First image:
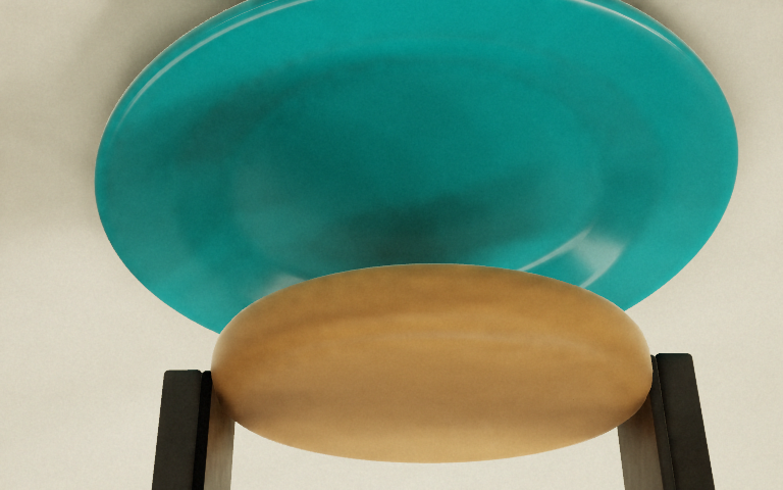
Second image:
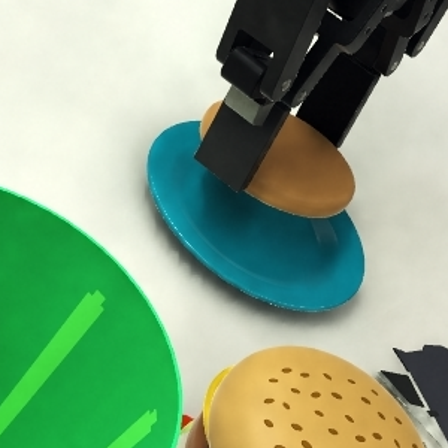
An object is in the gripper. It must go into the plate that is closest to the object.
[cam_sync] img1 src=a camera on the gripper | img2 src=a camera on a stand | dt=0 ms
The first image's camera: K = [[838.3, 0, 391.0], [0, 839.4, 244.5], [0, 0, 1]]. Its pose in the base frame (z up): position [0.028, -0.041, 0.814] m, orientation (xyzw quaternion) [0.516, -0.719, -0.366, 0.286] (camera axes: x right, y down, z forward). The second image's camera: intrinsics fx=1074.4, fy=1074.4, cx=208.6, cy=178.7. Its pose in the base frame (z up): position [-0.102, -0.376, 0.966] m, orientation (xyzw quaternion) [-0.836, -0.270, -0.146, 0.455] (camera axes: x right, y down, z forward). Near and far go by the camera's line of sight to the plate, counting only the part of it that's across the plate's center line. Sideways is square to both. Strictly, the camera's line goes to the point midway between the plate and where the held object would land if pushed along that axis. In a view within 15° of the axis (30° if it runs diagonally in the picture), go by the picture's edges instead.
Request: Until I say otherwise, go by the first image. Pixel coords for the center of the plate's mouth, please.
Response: (419, 230)
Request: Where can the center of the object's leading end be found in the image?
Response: (428, 351)
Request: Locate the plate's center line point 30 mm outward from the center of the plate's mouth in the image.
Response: (429, 401)
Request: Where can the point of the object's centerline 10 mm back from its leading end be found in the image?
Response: (429, 413)
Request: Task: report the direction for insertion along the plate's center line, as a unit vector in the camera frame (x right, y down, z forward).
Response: [-0.03, -0.82, 0.57]
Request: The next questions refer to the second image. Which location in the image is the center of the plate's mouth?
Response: (260, 208)
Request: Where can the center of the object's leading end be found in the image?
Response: (272, 165)
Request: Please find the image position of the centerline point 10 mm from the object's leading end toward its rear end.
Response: (284, 146)
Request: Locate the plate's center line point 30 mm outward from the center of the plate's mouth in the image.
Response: (300, 156)
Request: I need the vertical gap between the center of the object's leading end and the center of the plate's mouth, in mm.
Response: 19 mm
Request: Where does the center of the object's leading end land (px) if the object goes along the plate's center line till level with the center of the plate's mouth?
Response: (248, 197)
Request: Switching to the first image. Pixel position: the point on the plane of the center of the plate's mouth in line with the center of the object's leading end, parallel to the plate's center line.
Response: (422, 252)
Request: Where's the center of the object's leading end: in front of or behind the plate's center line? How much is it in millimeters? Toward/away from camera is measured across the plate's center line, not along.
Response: Behind, 6 mm
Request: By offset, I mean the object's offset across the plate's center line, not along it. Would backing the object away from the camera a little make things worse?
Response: Yes
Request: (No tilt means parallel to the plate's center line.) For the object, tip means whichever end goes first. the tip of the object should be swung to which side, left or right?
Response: left
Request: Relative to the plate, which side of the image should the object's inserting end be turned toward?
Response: Left
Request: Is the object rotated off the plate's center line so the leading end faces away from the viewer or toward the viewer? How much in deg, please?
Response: Toward, 5.9°
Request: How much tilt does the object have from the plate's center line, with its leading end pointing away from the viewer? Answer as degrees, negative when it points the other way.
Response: -5.9
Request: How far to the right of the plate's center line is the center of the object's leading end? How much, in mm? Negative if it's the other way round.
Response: 0
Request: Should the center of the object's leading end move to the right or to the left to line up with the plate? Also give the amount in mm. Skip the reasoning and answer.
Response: 0 mm
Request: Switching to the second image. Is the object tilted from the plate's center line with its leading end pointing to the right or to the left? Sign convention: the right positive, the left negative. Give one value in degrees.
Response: 5.3
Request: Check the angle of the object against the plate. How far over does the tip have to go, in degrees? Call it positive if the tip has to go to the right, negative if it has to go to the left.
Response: -5.3°
